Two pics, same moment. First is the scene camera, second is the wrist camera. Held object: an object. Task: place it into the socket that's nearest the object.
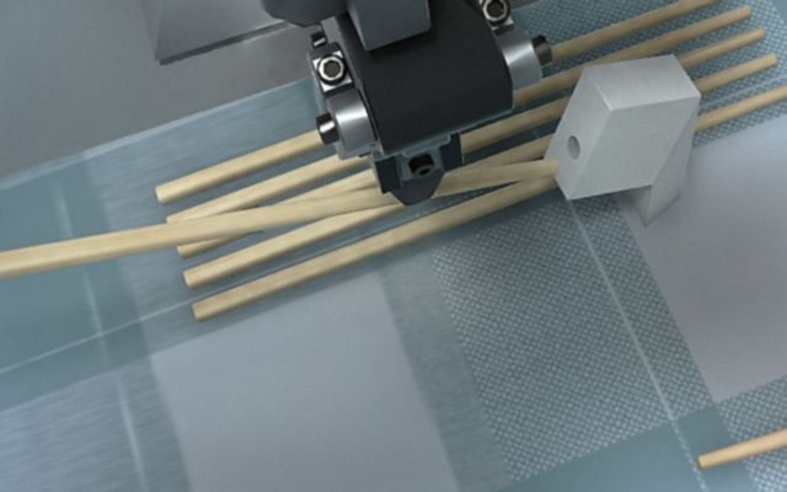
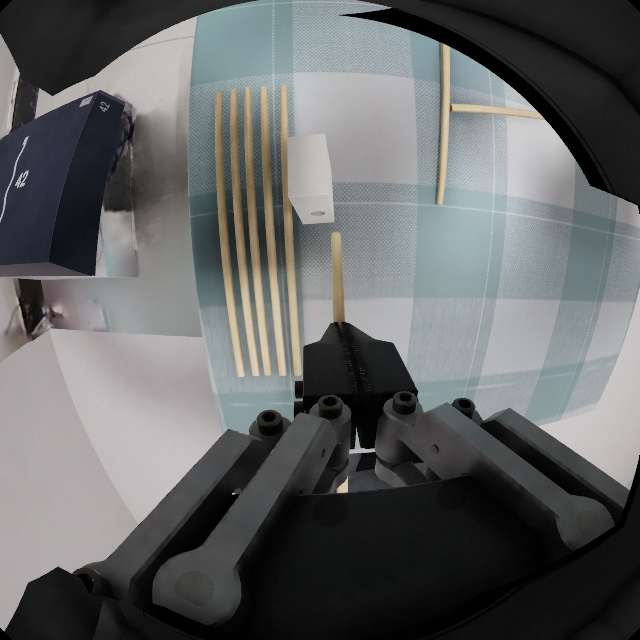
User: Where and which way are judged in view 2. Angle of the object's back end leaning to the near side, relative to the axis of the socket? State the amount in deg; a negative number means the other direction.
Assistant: -1
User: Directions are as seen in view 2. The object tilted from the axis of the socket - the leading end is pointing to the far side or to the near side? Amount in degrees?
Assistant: Near side, 1°
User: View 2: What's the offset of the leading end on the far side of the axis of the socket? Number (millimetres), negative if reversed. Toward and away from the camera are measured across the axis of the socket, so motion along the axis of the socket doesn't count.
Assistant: -4.4
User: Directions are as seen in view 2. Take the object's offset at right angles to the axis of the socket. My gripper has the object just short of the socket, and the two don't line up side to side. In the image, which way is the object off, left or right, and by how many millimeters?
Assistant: Right, 7.4 mm
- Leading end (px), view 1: (556, 165)
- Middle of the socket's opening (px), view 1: (573, 147)
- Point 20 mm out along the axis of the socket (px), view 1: (510, 158)
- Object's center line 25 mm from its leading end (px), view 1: (473, 180)
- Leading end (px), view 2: (335, 232)
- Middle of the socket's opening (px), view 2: (318, 213)
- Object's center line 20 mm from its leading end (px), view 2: (337, 278)
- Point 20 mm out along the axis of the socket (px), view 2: (319, 256)
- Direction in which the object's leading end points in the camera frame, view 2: [-0.03, -1.00, -0.04]
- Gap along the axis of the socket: 10.7 mm
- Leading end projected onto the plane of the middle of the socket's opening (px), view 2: (334, 209)
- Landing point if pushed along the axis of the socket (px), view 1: (590, 159)
